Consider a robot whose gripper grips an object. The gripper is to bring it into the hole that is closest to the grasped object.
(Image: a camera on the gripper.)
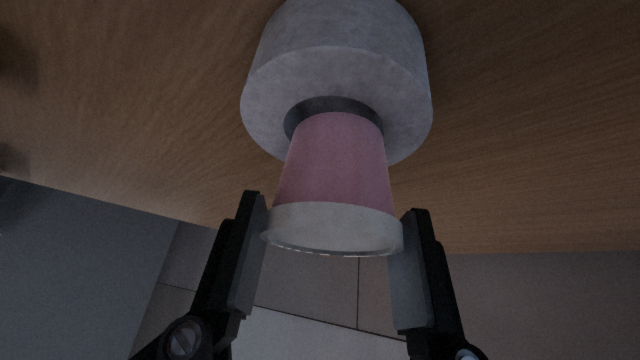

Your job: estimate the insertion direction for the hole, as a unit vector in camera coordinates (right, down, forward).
[0.10, -0.90, 0.43]
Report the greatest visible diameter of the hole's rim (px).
101 px
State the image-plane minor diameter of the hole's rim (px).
63 px
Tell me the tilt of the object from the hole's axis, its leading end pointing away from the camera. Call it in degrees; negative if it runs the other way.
0
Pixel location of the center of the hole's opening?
[332, 133]
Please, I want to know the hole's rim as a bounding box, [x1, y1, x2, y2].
[283, 95, 384, 159]
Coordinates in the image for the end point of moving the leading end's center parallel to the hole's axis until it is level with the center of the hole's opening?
[337, 135]
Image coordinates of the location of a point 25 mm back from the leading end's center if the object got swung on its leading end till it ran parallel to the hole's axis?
[333, 188]
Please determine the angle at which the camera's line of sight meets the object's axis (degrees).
55 degrees
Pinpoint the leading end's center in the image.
[337, 143]
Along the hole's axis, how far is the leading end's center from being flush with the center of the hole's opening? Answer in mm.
5 mm
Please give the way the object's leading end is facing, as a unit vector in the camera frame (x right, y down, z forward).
[0.09, -0.90, 0.44]
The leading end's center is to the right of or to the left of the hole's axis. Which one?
Right
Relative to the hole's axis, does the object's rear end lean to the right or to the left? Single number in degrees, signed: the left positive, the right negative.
-1
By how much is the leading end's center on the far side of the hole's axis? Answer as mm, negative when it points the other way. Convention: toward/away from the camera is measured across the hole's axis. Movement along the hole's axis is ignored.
1
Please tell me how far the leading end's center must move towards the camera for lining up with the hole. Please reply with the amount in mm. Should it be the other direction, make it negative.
1
